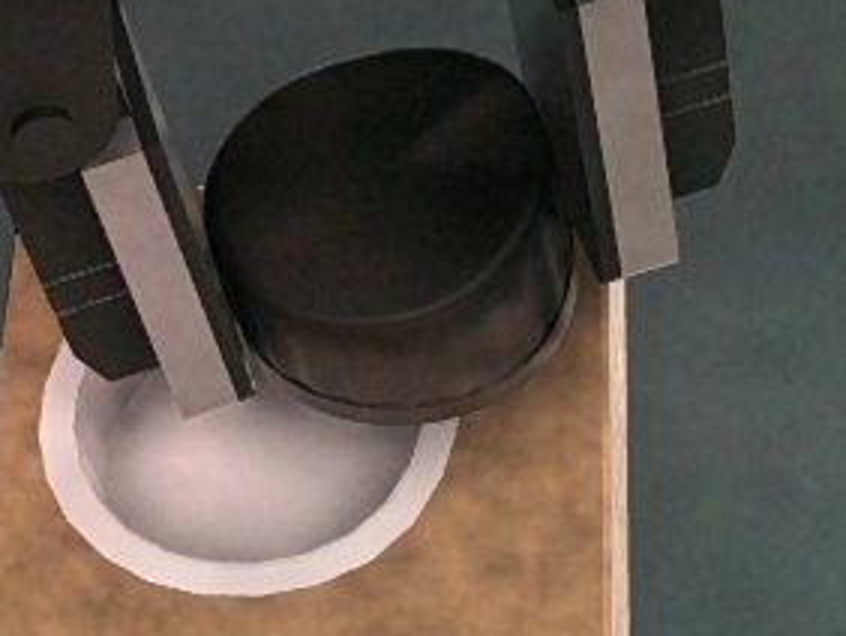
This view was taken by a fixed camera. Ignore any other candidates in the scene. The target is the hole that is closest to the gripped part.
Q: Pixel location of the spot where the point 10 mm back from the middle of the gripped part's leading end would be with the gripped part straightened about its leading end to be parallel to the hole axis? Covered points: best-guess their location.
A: x=390, y=215
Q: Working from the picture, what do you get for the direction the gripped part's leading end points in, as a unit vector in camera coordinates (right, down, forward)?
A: [0.27, 0.55, 0.79]
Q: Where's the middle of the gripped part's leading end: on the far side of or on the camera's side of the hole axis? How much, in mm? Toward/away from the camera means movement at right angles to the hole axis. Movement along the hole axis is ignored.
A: 3.8 mm to the far side
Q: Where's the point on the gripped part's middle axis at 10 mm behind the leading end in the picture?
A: x=390, y=217
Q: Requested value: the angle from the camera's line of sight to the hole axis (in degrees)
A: 34
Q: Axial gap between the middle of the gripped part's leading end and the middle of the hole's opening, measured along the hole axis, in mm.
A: 5.0 mm
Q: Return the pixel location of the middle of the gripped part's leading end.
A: x=409, y=278
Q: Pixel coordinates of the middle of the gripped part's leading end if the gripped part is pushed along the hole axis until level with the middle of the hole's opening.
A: x=418, y=309
